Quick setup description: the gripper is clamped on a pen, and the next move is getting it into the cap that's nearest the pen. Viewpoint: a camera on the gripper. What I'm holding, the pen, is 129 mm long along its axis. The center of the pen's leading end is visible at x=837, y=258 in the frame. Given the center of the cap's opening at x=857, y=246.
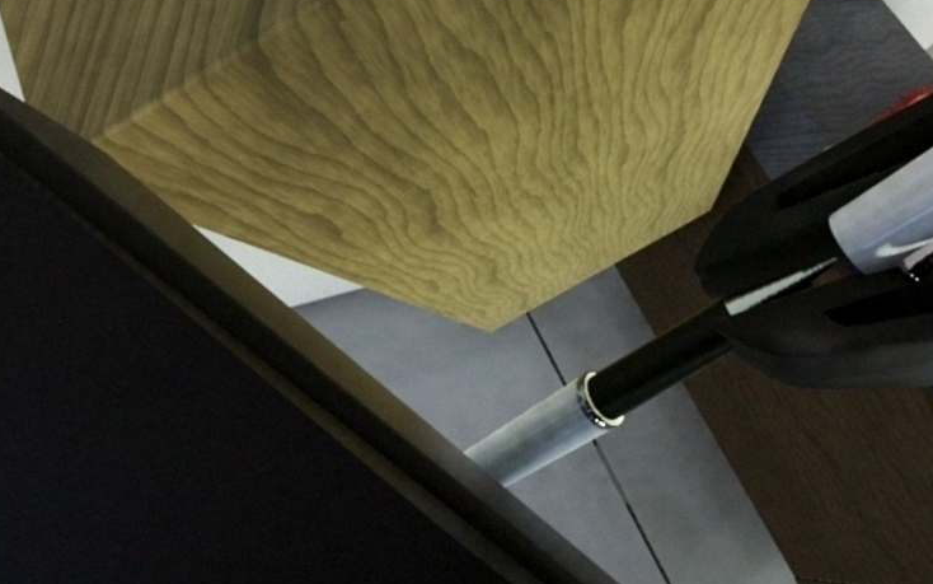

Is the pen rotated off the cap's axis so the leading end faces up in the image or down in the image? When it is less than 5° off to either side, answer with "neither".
neither

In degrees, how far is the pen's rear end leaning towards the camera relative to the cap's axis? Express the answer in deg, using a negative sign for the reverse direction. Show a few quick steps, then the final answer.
Leading end at x=837, y=258
50 mm back along its center line: x=541, y=434
If it were straight, that would be at x=588, y=404
The difference has a component of 63.0 px closer to the camera
At about 4.48 px/mm, that's 63.0 / 4.48 = 14.1 mm
Its rear end leans asin(14.1 / 50) = 16° that way, so its leading end points farther from the camera
Answer: 16

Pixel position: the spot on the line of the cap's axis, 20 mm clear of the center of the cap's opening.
x=719, y=327

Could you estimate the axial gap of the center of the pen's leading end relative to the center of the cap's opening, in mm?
2.1 mm

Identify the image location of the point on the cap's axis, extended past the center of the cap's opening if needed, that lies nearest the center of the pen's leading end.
x=839, y=257

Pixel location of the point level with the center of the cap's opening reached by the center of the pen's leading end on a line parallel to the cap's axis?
x=855, y=248

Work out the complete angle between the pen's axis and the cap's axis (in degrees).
16°
